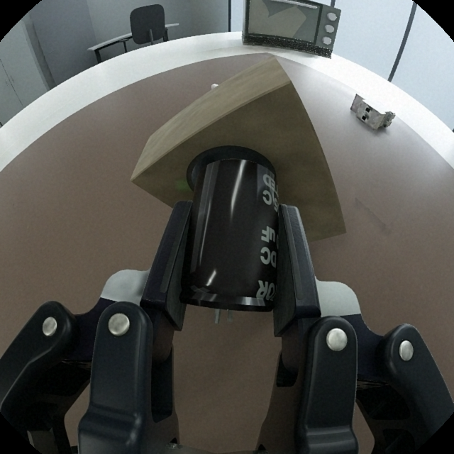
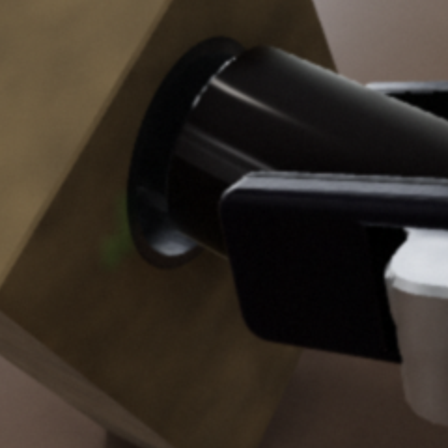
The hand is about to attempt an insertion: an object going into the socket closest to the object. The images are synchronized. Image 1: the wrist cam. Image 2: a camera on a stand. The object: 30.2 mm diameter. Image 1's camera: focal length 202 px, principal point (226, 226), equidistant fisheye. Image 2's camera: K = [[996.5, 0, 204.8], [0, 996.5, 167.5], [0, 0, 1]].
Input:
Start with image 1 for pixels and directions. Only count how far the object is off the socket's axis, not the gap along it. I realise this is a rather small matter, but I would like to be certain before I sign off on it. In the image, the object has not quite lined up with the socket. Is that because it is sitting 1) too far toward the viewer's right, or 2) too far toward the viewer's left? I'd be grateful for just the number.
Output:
1
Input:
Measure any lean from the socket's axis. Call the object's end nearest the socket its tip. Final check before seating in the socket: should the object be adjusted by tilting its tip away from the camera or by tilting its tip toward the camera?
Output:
It should be adjusted by tilting its tip 7.3° away from the camera.
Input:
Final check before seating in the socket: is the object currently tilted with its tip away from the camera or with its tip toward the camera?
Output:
It is tilted with its tip 7.3° toward the camera.
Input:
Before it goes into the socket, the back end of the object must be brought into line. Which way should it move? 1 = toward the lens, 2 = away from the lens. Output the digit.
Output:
1
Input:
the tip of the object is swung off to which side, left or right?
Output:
right
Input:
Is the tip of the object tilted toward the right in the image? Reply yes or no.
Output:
yes
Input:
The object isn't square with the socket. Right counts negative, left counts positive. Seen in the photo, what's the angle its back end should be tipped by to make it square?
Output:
-3.7°
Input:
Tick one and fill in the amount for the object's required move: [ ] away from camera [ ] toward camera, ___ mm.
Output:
Away from camera, 2.3 mm
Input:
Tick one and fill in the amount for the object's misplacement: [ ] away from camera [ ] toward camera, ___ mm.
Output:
Toward camera, 2.3 mm
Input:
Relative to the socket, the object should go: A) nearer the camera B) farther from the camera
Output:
B
